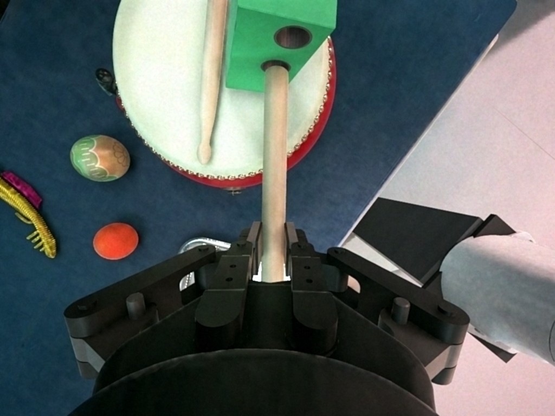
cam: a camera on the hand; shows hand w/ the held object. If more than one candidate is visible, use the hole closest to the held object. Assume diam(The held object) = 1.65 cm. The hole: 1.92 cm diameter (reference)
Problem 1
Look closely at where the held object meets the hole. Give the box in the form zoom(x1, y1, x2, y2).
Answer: zoom(200, 20, 340, 160)
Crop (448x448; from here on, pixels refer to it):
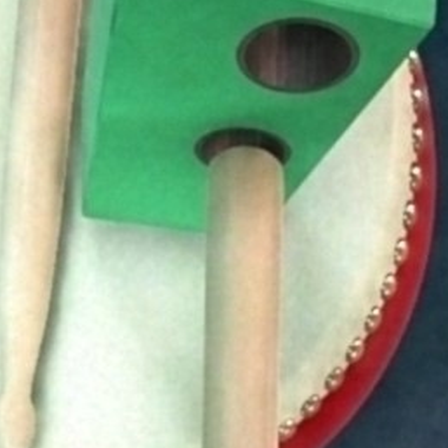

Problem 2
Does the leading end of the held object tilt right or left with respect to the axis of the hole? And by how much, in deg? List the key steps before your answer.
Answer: Leading end at [245, 161]
50 mm back along its center line: [240, 394]
If it were straight, that would be at [239, 399]
The difference has a component of 0.8 px right
At about 4.51 px/mm, that's 0.8 / 4.51 = 0.2 mm
Its back end leans asin(0.2 / 50) = 0° that way
Final answer: 0°

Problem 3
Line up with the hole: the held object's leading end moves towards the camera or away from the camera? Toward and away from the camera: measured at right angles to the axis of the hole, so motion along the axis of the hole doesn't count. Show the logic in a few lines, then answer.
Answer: Leading end at [245, 161], hole at [242, 152]
Gap along the axis ≈ 5.2 mm
Pushed straight in, it lands at [246, 135]
Its miss has a component of 17.3 px towards the camera
Scale that way ≈ 2.24 px/mm
Offset = 17.3 / 2.24 = 7.7 mm
Final answer: Away

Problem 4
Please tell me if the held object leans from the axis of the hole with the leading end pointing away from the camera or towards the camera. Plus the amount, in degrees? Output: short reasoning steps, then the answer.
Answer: If it were straight, the held object would be seen about 66° from end-on
It's seen about 60° from end-on
Its back end leans 66 - 60 = 6° towards the camera, so its leading end points away from the camera
Final answer: Away, 6°

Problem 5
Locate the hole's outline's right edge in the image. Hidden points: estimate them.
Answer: [285, 154]

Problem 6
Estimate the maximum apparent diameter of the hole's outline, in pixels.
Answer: 85 px

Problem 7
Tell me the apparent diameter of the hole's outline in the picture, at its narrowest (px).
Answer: 41 px

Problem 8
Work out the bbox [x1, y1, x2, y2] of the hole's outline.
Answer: [200, 130, 285, 171]

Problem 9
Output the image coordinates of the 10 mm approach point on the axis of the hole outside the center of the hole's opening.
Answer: [241, 199]

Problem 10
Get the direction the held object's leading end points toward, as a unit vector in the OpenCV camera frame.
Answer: [0.02, -1.00, -0.03]
